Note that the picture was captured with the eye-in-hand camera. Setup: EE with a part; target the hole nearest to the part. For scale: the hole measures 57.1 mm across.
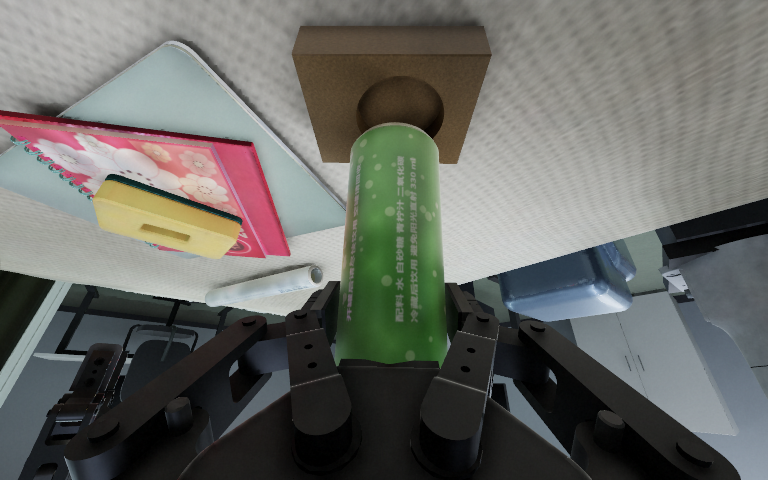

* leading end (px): (394, 148)
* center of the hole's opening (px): (399, 119)
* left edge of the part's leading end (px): (356, 149)
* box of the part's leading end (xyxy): [356, 120, 433, 170]
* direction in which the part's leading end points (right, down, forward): [0.03, -0.95, 0.33]
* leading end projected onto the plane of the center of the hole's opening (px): (394, 129)
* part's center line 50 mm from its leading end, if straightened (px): (394, 213)
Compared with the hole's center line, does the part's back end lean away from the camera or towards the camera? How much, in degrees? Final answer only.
away, 9°
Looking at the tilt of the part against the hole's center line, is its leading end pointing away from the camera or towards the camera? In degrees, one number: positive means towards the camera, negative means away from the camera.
9
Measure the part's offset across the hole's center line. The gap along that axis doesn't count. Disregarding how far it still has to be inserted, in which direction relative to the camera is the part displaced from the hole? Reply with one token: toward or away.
away
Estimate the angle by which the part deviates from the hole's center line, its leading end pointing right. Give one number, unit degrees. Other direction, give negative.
1
